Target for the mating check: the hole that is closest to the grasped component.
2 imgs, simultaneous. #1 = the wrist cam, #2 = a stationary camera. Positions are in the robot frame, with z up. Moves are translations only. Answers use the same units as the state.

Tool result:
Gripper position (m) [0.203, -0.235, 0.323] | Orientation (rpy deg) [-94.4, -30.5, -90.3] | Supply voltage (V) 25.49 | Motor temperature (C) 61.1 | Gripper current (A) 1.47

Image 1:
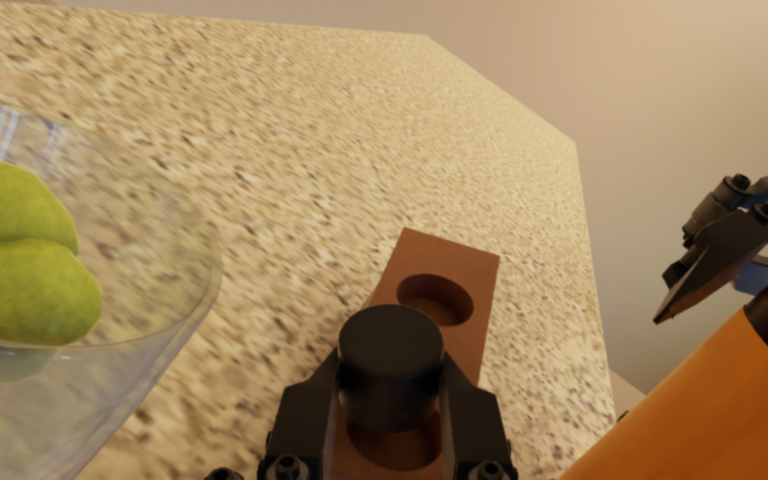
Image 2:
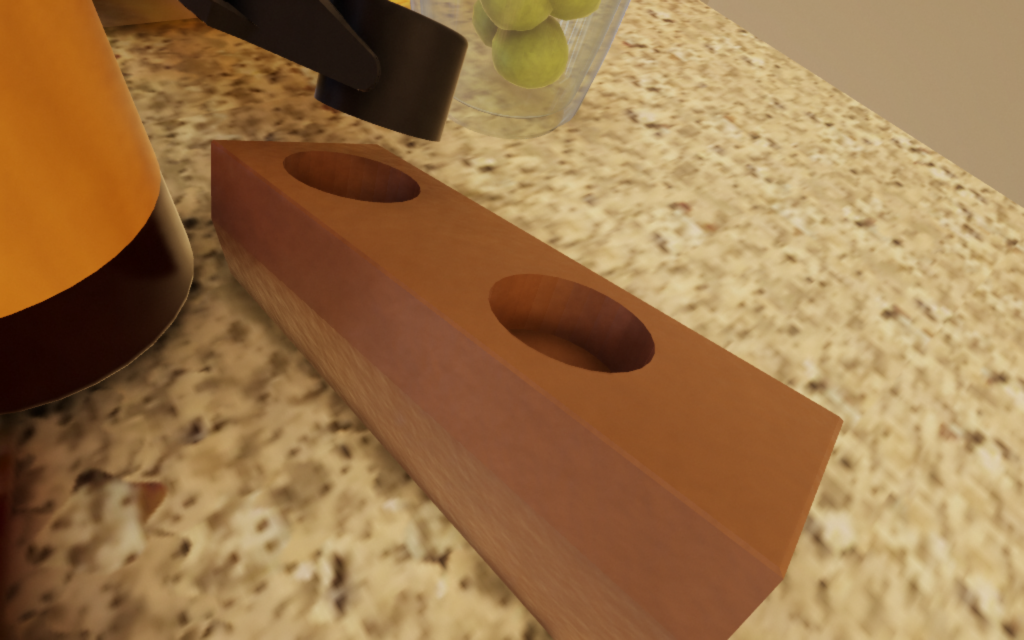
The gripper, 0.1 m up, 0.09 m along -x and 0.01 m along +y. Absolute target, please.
[0.113, -0.225, 0.423]
